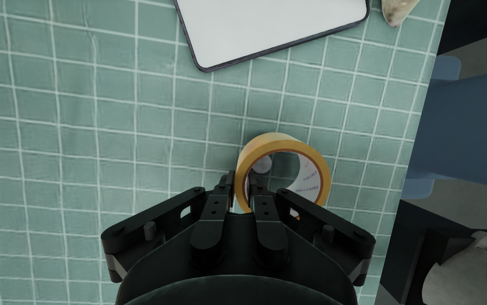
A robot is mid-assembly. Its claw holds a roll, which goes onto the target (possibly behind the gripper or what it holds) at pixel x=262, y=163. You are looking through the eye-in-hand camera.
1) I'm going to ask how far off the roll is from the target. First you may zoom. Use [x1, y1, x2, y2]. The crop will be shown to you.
[220, 110, 320, 210]
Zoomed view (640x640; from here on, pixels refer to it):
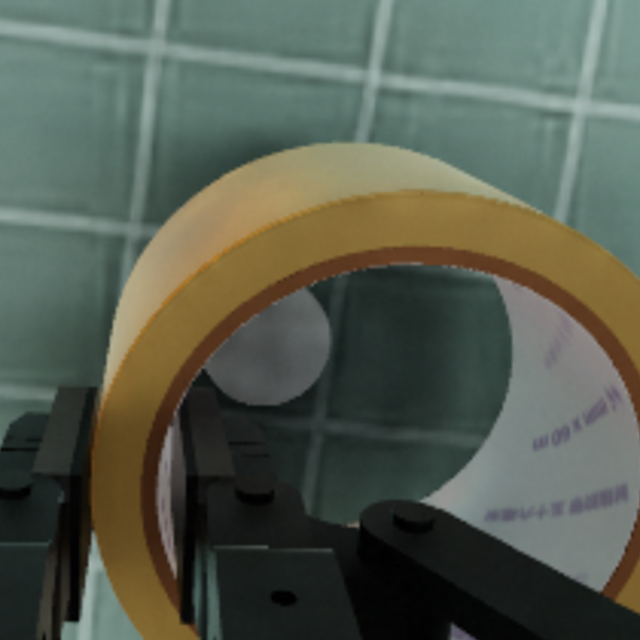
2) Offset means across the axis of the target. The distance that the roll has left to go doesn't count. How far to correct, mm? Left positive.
12.9 mm
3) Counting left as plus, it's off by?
-12.9 mm
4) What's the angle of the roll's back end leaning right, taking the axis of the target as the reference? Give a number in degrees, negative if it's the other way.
-4
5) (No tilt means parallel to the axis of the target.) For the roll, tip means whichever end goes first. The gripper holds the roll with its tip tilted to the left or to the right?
The tip is tilted to the right.
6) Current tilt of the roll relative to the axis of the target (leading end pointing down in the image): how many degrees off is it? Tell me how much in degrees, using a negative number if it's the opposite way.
-7
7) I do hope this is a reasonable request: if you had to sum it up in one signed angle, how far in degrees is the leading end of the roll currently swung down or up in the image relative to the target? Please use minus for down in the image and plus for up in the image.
+7°
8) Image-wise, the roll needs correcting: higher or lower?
Higher
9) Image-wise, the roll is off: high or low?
Low
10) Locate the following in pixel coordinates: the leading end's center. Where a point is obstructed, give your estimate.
(334, 367)
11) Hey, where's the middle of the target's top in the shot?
(267, 344)
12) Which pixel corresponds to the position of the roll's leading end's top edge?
(347, 141)
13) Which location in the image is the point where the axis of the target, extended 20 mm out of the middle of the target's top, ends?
(287, 367)
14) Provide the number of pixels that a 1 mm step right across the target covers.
4.6
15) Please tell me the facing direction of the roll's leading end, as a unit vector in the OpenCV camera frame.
[0.01, -0.26, 0.96]
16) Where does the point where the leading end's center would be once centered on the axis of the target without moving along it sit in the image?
(274, 351)
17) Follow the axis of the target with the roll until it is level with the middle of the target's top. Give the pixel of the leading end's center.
(326, 359)
